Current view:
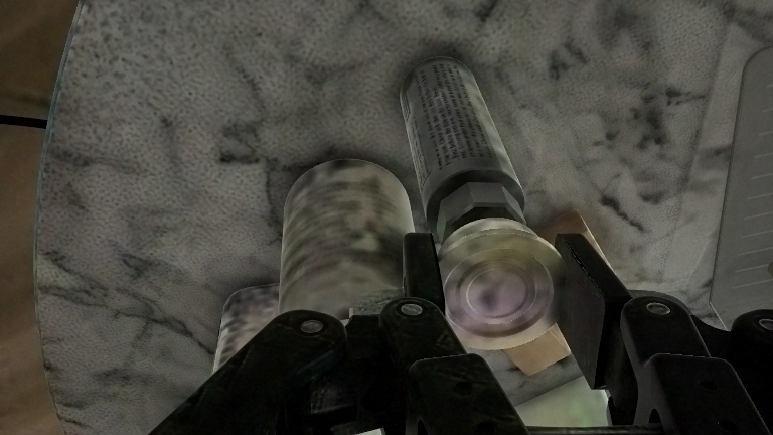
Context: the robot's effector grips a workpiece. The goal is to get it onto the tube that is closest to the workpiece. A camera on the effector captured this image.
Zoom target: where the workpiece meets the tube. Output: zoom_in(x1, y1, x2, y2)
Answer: zoom_in(370, 170, 550, 350)
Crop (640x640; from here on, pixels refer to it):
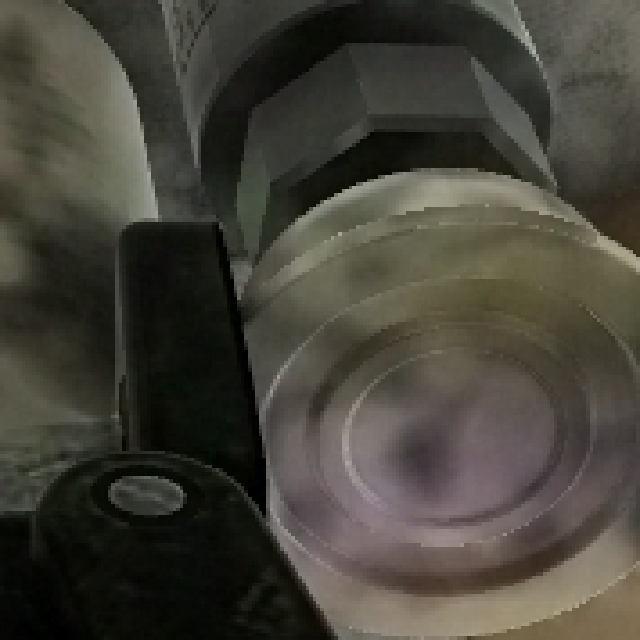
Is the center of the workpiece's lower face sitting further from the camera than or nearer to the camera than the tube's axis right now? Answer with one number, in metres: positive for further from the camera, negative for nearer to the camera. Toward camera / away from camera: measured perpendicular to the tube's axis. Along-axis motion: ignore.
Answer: 0.0003
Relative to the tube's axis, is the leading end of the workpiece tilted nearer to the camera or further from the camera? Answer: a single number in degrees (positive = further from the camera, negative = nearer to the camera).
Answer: 9
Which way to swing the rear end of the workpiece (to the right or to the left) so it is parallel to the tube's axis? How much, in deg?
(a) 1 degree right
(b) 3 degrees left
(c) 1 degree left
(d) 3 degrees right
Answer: d
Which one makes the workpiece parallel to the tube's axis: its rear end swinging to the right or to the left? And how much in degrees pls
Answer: Right, 3 degrees
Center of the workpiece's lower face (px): (429, 336)
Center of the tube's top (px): (404, 232)
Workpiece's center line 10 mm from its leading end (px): (448, 418)
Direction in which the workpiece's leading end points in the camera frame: [0.01, -0.51, 0.86]
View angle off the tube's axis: 41 degrees
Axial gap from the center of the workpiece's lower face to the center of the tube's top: 0.0113 m
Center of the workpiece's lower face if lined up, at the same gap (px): (436, 330)
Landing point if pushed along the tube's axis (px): (398, 237)
